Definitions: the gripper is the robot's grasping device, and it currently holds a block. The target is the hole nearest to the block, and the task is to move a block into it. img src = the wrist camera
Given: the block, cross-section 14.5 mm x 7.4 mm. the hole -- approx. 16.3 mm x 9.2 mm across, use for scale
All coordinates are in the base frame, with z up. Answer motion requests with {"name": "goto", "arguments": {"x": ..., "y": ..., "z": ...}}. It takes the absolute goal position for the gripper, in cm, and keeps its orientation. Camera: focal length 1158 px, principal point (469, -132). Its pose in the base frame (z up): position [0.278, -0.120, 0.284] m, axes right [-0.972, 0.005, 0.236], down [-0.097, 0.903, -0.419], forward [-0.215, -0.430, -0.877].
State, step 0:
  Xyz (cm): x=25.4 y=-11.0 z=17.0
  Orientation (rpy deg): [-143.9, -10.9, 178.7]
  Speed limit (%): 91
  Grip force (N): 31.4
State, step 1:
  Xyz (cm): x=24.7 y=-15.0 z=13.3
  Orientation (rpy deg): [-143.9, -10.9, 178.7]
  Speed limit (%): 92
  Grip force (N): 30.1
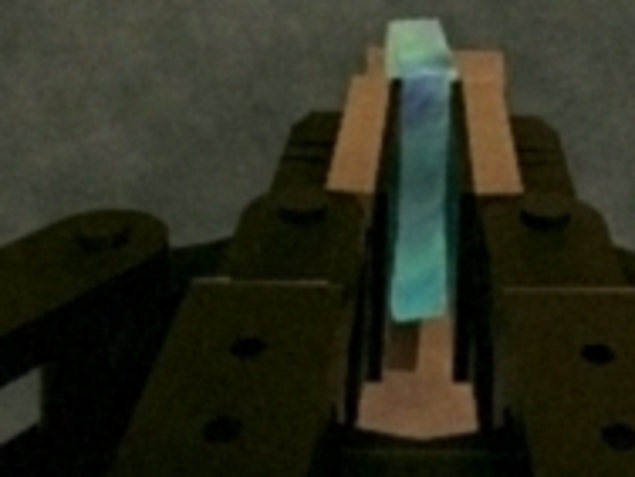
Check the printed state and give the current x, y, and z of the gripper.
x=24.7 y=-15.0 z=13.3
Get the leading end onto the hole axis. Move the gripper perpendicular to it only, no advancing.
{"name": "goto", "arguments": {"x": 24.8, "y": -15.4, "z": 13.0}}
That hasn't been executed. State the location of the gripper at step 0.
x=25.4 y=-11.0 z=17.0
